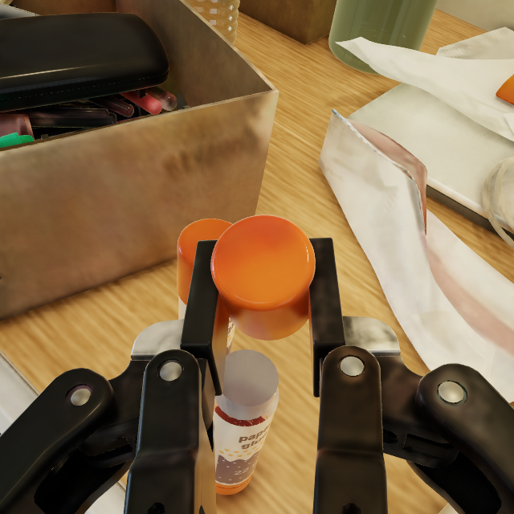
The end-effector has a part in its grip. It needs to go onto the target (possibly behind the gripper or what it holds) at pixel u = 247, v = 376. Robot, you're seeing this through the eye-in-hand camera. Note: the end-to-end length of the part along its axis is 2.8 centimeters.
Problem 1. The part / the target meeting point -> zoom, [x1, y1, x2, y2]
[100, 214, 400, 514]
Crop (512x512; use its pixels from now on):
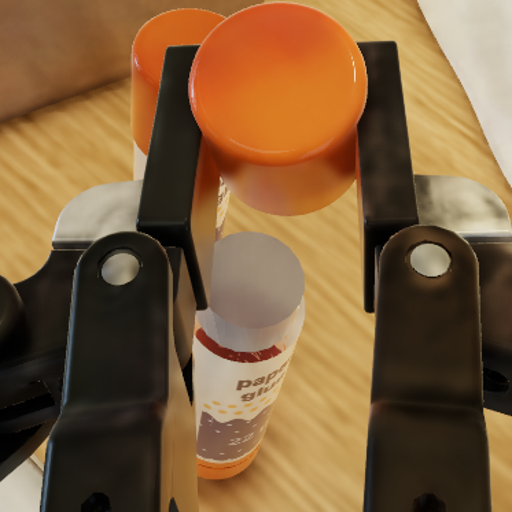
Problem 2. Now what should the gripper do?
Tilt the part's upper end 7.9 degrees right and 18.8 degrees to the far side, pivoting on its bottom. Move the part 0.001 m left and 0.007 m to the near side. Then guide it straight on.
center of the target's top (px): (252, 277)
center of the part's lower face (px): (289, 142)
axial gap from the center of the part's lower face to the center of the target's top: 0.036 m
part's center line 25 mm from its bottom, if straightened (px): (312, 44)
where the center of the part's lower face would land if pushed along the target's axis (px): (264, 247)
